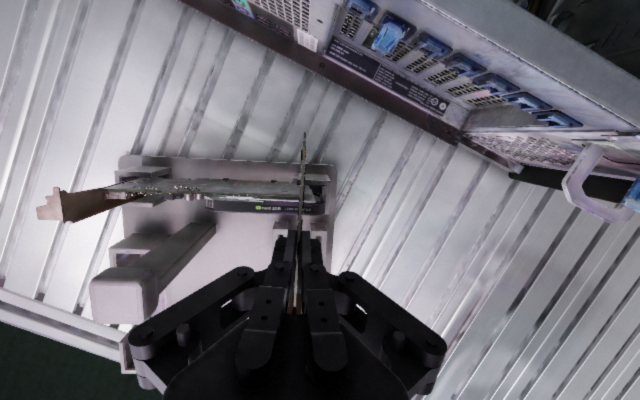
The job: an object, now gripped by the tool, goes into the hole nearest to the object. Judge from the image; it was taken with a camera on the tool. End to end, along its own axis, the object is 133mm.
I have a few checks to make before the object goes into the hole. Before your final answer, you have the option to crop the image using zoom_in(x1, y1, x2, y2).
zoom_in(160, 120, 420, 380)
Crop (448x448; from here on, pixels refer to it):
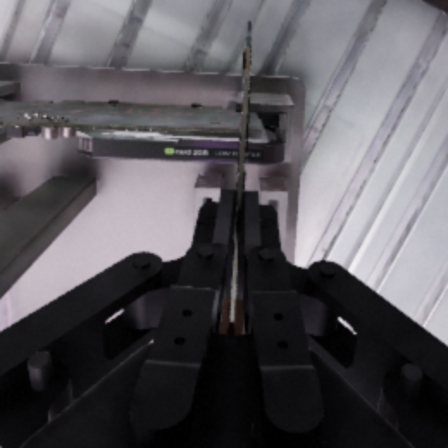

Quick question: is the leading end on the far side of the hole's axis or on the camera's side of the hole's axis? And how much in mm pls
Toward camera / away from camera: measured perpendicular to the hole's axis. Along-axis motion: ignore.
camera's side, 6.0 mm

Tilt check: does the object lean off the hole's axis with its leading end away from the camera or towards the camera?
away

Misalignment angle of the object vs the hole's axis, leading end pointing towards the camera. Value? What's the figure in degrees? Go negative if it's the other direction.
-11
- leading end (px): (233, 292)
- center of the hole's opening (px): (231, 317)
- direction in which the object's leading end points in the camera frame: [-0.09, 0.77, 0.63]
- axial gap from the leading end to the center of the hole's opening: 23.6 mm
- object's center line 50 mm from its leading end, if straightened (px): (237, 206)
